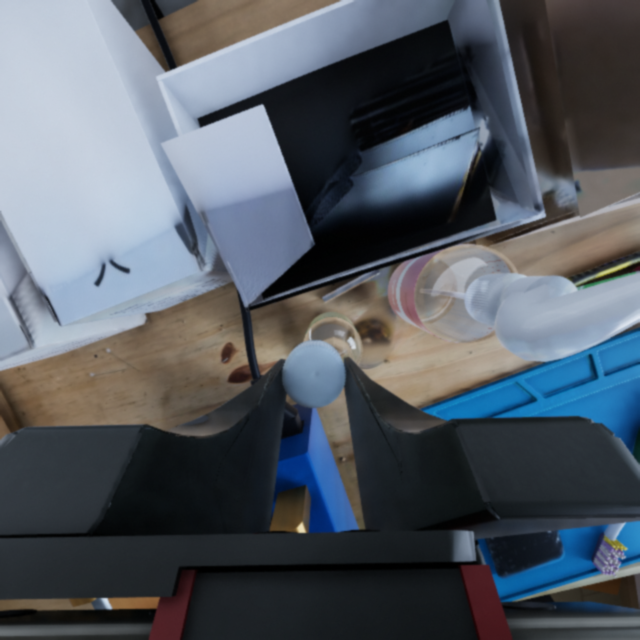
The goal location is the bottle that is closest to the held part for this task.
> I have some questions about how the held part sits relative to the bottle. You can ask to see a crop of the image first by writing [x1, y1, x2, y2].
[230, 280, 390, 440]
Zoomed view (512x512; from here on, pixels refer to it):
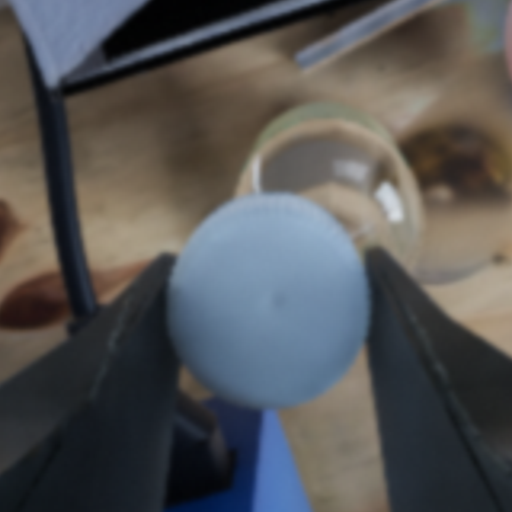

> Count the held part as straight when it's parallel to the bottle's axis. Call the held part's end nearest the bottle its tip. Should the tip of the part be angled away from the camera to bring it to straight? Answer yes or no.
no

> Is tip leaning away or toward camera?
away

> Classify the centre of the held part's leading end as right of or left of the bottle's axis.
left

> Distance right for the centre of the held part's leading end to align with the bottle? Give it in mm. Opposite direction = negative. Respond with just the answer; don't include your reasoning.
+11

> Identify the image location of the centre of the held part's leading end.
(270, 281)

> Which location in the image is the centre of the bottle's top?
(330, 275)

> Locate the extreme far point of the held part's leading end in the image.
(269, 370)

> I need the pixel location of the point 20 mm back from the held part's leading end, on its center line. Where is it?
(268, 306)

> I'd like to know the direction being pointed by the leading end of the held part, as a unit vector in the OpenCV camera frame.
[0.00, -0.02, 1.00]

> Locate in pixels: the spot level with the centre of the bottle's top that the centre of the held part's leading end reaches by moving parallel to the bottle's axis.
(272, 270)

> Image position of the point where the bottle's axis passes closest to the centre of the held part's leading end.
(332, 286)

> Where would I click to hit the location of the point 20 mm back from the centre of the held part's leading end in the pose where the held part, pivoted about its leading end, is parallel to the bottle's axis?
(265, 322)
